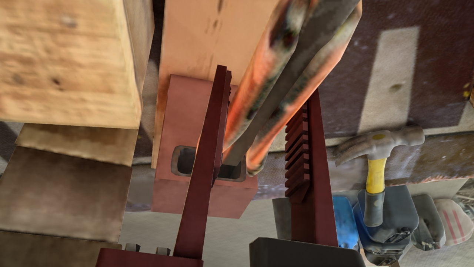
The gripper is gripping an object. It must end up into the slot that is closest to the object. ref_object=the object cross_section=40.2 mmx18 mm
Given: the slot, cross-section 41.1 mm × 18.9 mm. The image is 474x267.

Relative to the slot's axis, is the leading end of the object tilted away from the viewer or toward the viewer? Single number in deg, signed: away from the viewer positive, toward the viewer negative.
14

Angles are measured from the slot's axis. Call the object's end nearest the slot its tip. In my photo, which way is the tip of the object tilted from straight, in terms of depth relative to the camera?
Away from the camera

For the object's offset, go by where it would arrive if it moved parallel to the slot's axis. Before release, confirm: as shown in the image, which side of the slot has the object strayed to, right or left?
Right

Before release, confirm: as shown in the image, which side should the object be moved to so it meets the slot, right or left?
Left

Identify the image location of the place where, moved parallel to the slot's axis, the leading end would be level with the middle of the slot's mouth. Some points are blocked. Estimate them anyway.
[222, 169]

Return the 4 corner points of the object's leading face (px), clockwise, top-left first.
[198, 140], [257, 150], [256, 177], [194, 169]

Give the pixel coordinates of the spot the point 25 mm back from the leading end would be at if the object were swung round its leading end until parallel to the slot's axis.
[237, 134]

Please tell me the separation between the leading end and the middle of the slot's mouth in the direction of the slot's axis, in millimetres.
12.3

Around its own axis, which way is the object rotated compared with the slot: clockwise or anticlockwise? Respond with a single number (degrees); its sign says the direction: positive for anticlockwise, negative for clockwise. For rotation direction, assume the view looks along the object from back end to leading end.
-2

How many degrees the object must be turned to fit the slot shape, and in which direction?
2° counterclockwise

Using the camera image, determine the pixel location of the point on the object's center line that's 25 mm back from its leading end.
[236, 144]
